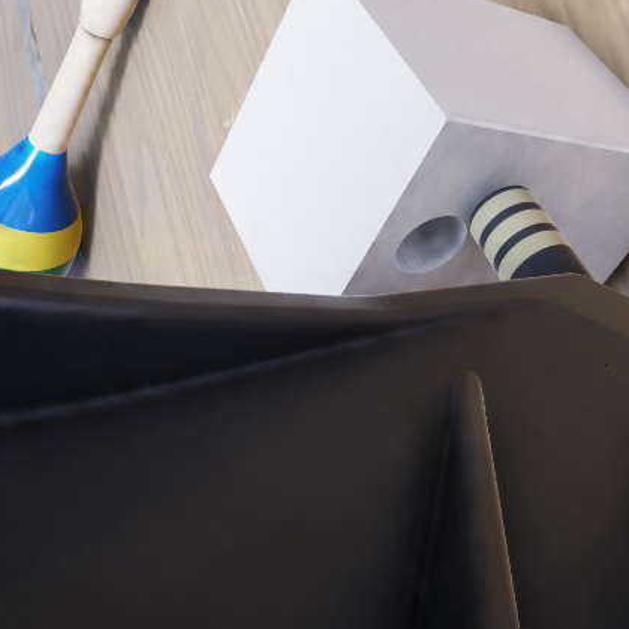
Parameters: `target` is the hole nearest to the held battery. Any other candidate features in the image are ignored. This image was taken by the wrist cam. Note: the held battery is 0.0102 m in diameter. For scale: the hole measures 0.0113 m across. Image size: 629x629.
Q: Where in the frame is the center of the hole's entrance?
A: (431, 245)
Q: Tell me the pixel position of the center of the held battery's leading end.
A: (496, 206)
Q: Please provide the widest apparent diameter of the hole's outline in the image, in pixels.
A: 80
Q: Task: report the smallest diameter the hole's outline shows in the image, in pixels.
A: 45
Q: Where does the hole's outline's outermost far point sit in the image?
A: (445, 262)
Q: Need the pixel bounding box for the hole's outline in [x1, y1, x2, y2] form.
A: [395, 215, 466, 273]
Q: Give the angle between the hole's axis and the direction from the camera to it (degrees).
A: 55.6
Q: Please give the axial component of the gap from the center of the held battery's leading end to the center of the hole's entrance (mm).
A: 1.1
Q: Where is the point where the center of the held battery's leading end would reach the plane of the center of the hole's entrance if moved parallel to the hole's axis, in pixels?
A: (492, 200)
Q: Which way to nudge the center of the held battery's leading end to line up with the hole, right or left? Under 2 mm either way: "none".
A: Left
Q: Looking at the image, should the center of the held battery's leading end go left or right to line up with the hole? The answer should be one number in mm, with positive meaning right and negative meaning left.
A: -10.6
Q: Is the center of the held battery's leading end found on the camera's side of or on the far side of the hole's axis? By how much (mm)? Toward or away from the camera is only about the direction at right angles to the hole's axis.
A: 0.4 mm to the camera's side
